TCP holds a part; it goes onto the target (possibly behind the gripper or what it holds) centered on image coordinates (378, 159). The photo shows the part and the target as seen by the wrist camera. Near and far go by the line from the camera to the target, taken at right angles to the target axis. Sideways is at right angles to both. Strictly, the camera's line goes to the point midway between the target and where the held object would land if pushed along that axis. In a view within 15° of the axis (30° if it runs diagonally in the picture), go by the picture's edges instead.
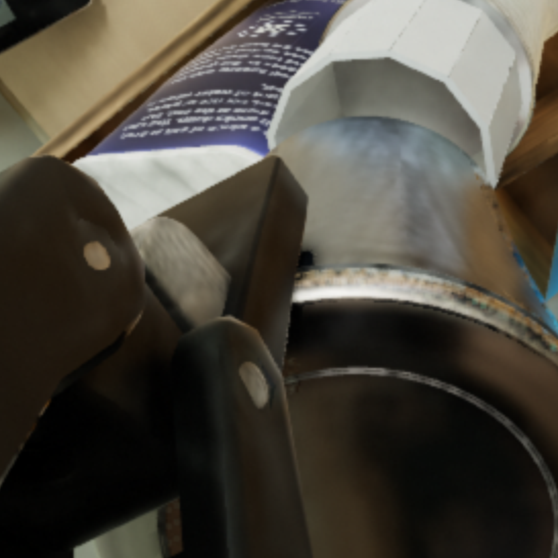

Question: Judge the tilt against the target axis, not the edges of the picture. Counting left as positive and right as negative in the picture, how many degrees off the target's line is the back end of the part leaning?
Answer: -13°
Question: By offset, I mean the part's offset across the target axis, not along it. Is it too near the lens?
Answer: No
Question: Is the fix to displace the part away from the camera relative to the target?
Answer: No
